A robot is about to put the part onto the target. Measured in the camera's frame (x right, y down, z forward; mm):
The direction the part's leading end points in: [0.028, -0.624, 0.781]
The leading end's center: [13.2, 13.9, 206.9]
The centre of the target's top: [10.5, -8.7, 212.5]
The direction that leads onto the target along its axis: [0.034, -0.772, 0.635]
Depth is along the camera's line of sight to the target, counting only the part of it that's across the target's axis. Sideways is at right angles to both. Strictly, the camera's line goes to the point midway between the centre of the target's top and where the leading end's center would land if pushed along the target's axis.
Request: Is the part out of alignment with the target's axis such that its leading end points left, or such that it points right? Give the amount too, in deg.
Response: 1° left
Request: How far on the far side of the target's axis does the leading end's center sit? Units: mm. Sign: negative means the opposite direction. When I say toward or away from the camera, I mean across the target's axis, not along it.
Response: +10
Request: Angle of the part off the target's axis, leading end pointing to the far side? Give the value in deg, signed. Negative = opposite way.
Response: +12
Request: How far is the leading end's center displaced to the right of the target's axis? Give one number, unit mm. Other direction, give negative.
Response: +3
